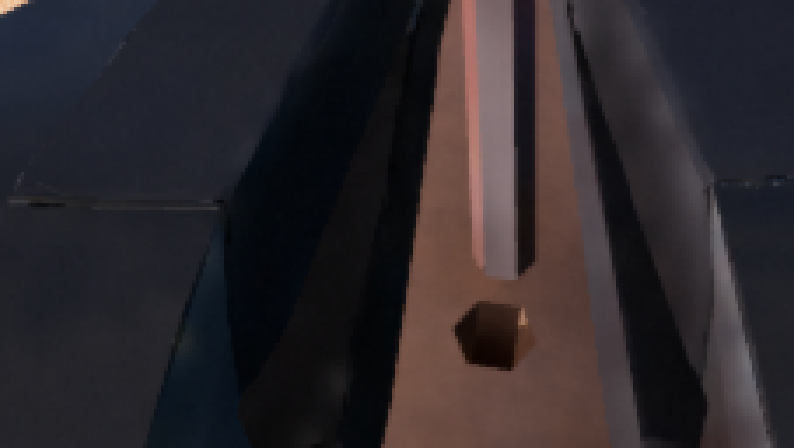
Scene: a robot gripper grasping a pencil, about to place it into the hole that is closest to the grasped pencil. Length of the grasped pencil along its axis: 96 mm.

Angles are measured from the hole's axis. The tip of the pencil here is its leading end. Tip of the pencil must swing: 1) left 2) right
1

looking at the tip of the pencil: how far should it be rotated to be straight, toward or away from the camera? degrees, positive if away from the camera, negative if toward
+6°

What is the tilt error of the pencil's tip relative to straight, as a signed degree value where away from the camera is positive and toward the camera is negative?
-6°

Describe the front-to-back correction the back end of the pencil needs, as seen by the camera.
Leaning toward the camera
